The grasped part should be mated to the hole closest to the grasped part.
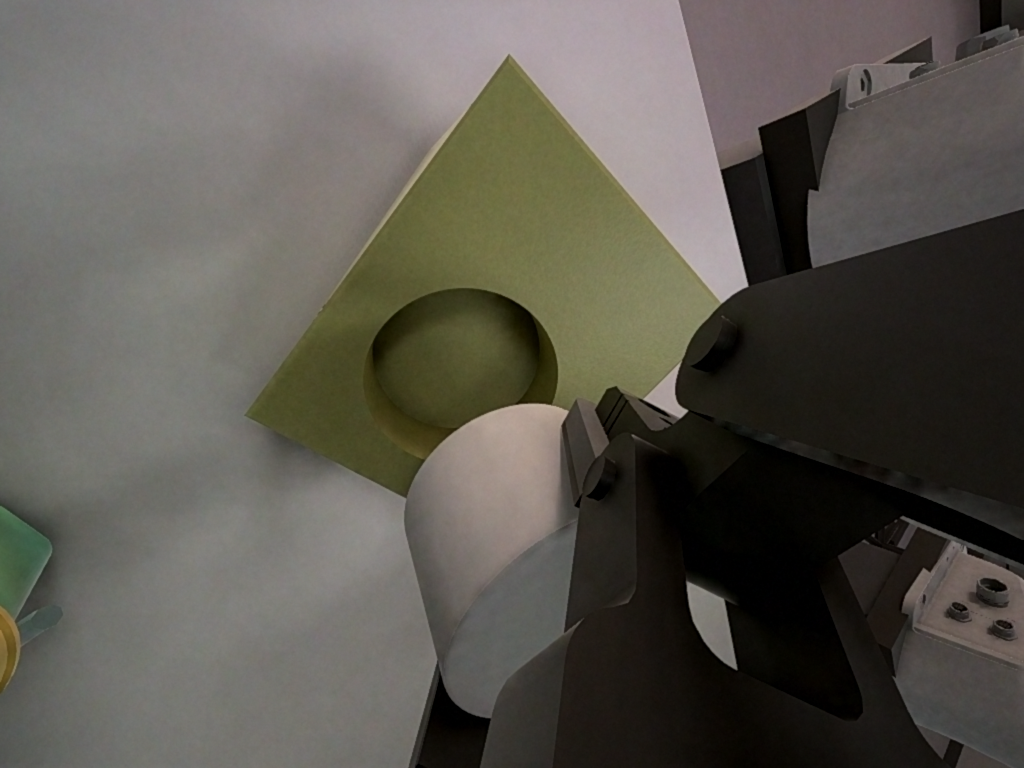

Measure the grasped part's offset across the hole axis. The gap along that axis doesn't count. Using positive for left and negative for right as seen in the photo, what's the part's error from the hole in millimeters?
-4.6 mm
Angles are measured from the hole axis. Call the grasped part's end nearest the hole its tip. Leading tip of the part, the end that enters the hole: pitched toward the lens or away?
Toward the lens
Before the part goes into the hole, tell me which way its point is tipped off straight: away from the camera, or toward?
Toward
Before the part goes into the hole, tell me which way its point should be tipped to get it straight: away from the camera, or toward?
Away
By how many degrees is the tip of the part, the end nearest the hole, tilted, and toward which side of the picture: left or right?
12° to the left
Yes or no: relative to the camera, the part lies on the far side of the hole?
Yes
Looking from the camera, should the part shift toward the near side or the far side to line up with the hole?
Near side
